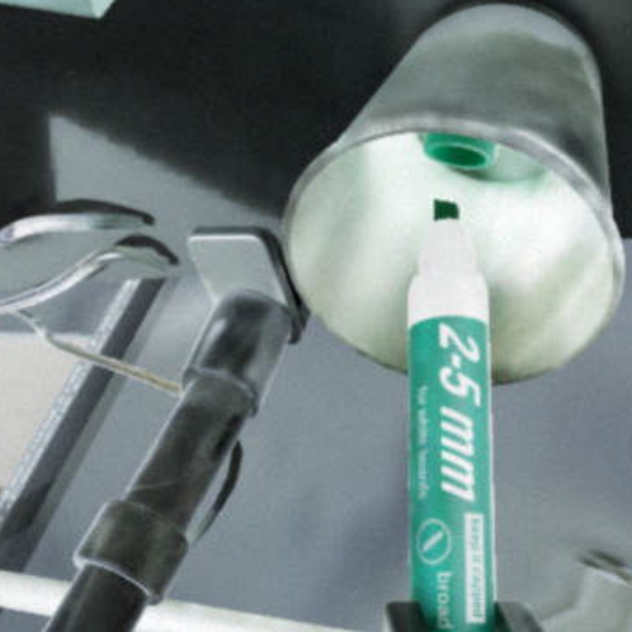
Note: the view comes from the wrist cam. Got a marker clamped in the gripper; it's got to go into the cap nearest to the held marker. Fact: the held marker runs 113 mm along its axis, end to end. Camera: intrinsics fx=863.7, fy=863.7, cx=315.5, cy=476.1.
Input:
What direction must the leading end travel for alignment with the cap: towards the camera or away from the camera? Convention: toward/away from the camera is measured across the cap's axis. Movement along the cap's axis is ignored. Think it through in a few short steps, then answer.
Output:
Leading end at (443, 199), cap at (458, 156)
Gap along the axis ≈ 11.4 mm
Pushed straight in, it lands at (454, 148)
Its miss has a component of 7.2 px towards the camera
Scale that way ≈ 1.56 px/mm
Offset = 7.2 / 1.56 = 4.6 mm
Answer: Away
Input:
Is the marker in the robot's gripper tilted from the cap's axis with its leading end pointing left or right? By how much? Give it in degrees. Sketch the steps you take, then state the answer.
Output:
Leading end at (443, 199)
50 mm back along its center line: (446, 419)
If it were straight, that would be at (395, 423)
The difference has a component of 46.9 px right
At about 4.69 px/mm, that's 46.9 / 4.69 = 10.0 mm
Its back end leans asin(10.0 / 50) = 12° that way, so its leading end points left
Answer: 12 degrees left
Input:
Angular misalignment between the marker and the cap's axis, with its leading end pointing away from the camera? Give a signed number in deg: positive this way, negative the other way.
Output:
15
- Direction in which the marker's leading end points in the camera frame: [0.02, -0.98, 0.22]
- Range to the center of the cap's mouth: 20.8 cm
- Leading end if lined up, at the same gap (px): (447, 206)
